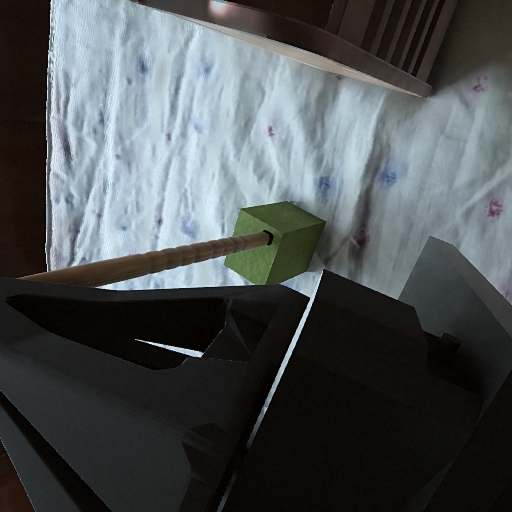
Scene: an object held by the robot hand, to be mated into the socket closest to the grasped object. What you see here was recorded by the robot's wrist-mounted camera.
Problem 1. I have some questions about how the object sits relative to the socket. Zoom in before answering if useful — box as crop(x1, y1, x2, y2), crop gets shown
crop(210, 170, 310, 270)
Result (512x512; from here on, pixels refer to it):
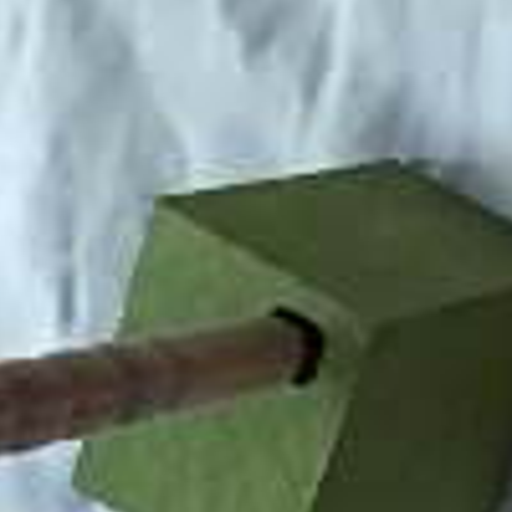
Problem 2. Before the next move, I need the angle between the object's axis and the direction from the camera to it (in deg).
27°
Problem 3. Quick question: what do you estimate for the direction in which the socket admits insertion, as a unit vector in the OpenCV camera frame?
[0.57, -0.19, 0.80]
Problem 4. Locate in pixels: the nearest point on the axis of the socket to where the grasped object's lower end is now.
[274, 351]
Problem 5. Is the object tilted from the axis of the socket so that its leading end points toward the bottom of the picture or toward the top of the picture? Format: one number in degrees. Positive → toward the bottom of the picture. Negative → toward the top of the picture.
1
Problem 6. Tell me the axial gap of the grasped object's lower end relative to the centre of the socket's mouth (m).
0.0034 m
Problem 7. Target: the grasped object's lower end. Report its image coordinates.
[273, 350]
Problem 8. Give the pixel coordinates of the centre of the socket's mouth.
[291, 347]
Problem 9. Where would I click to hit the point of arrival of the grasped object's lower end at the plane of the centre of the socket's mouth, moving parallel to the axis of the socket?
[291, 345]
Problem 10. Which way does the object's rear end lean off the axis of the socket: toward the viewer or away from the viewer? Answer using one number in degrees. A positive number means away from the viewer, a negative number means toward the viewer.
-8
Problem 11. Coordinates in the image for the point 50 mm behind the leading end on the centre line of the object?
[20, 406]
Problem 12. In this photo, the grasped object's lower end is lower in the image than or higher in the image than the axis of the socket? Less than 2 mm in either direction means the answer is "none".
none
